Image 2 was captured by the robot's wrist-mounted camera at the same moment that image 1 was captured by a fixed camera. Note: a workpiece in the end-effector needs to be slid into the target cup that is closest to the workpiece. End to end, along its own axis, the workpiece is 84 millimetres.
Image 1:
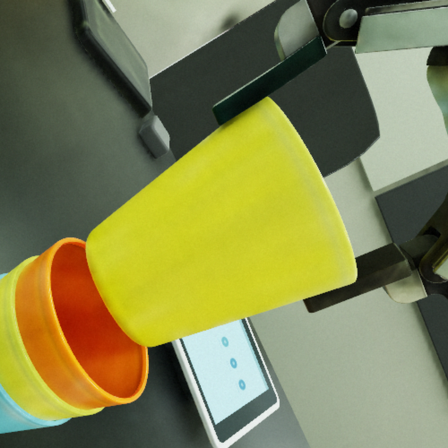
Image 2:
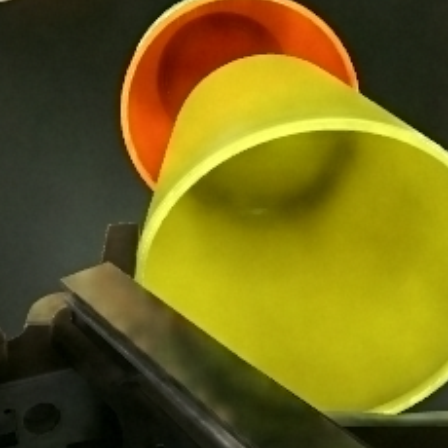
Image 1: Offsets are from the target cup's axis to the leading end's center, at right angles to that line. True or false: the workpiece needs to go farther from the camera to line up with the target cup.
False
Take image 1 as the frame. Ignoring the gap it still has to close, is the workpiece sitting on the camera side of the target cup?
No
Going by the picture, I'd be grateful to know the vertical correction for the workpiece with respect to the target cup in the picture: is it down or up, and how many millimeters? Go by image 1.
Down, 8.0 mm
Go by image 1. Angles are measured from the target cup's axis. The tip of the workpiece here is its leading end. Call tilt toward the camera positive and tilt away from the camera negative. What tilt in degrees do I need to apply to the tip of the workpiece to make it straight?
-9°
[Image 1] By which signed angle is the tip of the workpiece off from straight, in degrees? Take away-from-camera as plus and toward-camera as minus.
-9°
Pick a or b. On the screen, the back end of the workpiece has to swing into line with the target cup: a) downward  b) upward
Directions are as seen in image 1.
a
